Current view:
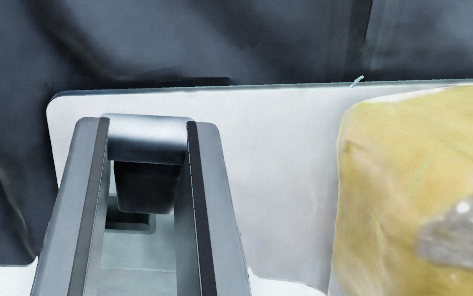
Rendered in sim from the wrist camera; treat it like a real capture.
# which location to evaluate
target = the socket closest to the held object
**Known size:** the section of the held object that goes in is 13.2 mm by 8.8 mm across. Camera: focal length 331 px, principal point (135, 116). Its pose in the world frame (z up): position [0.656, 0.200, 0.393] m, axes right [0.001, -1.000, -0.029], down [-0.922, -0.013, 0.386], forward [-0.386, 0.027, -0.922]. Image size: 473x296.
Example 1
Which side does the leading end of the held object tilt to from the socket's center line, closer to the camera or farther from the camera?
Farther
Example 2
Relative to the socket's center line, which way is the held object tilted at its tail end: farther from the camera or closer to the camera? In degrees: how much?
Closer, 2°
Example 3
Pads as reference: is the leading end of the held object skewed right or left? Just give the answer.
Right
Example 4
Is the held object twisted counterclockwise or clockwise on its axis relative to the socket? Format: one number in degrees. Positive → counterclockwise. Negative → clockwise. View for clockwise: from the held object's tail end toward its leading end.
-1
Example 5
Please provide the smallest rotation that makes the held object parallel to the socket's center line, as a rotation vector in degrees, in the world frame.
[0, 2, 0]
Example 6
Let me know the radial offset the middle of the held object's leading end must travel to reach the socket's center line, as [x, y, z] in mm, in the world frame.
[1.3, 5.8, -3.5]
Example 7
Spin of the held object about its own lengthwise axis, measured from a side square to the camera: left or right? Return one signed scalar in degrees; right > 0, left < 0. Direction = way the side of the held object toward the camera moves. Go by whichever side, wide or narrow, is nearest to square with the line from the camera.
-1
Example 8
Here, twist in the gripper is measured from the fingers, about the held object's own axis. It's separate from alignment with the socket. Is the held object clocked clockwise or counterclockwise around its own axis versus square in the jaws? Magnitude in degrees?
Clockwise, 1°
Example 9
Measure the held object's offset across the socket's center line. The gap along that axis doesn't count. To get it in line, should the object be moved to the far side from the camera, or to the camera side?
To the far side from the camera, 4 mm.
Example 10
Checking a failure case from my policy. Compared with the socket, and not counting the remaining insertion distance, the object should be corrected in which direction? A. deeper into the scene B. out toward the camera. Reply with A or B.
A
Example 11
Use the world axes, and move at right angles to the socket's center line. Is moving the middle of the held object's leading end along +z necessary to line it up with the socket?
No
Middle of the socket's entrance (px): (124, 212)
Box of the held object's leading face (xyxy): [117, 182, 174, 217]
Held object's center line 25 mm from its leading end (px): (149, 127)
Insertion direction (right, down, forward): [0.01, 0.72, 0.69]
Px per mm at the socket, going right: 3.7
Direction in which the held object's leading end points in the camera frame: [0.01, 0.70, 0.71]
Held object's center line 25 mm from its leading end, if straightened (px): (148, 124)
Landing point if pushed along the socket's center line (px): (146, 225)
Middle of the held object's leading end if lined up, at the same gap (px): (122, 185)
